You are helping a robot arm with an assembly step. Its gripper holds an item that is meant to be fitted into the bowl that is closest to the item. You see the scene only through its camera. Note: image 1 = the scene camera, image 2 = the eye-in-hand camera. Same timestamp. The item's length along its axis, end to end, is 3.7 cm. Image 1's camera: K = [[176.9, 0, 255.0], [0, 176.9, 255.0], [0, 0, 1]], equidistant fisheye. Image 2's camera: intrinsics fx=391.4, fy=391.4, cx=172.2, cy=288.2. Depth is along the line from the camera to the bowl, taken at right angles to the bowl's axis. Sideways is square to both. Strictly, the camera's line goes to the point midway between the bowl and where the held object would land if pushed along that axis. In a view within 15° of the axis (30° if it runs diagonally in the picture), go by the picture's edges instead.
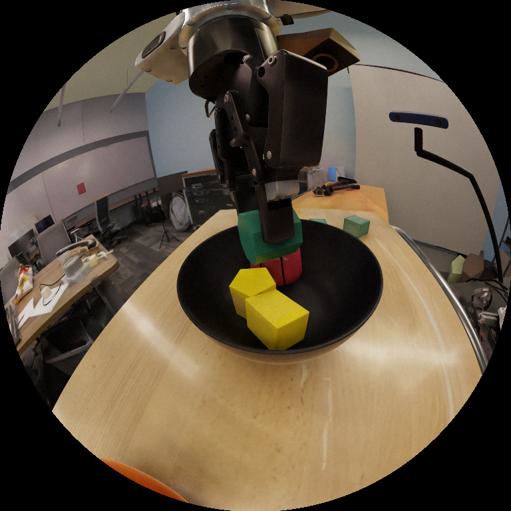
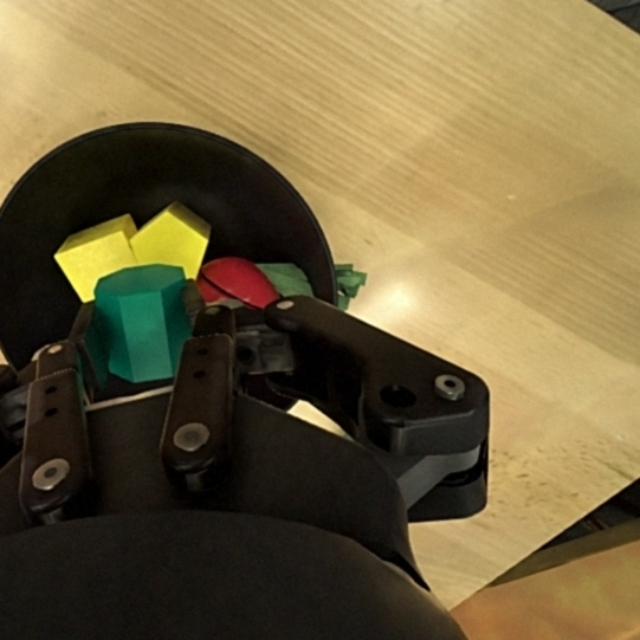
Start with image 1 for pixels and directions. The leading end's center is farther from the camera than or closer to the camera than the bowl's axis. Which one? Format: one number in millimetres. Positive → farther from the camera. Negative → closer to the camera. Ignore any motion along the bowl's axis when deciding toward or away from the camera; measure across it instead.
-4
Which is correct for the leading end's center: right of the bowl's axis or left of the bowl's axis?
Left
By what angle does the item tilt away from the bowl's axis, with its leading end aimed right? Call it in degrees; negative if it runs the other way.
4
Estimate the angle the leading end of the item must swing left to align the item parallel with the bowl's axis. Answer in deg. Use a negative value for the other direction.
4
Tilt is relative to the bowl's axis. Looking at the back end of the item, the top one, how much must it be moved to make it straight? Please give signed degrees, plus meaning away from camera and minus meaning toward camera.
-10°
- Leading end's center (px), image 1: (271, 255)
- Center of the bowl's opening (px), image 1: (279, 256)
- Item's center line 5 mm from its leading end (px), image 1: (270, 249)
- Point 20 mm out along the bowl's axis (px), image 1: (278, 235)
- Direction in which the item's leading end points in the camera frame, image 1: [0.16, 0.91, 0.37]
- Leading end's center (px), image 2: (146, 302)
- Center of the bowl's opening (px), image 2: (152, 313)
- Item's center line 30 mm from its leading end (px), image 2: (146, 330)
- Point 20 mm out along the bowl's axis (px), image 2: (144, 331)
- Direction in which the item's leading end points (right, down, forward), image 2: [-0.06, -0.33, 0.94]
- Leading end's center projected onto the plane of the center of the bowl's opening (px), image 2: (148, 299)
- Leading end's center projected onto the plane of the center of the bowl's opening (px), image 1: (272, 259)
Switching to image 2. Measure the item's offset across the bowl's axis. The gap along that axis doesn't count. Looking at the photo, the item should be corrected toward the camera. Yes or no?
No
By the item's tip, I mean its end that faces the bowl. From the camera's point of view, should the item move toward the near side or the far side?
Toward the far side.
